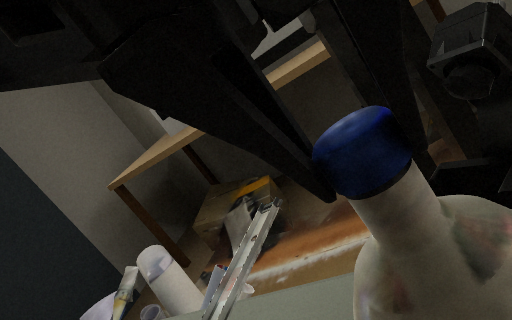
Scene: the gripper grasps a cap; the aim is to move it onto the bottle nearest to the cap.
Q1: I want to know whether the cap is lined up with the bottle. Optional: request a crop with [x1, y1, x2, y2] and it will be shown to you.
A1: [330, 80, 480, 230]
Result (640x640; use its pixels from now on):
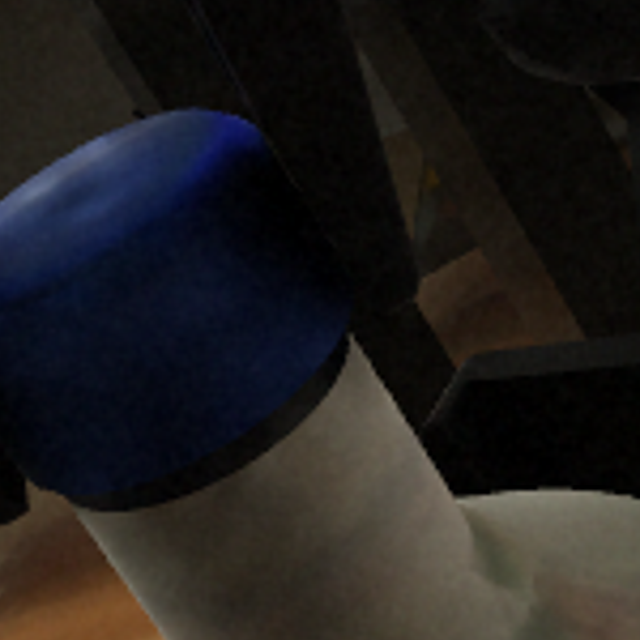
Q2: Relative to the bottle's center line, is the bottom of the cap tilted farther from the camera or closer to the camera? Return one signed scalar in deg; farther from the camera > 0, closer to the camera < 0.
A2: +1
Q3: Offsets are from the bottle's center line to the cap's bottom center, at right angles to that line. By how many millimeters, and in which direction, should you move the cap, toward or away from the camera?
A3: 1.7 mm toward the camera
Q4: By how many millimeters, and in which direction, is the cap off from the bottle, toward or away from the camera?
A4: 1.7 mm away from the camera
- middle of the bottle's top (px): (196, 404)
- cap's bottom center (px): (177, 369)
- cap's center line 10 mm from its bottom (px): (107, 267)
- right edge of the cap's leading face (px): (343, 264)
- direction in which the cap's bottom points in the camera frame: [0.60, 0.76, 0.27]
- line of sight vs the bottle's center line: 64 degrees
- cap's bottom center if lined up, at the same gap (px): (179, 378)
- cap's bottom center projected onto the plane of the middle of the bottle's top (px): (194, 394)
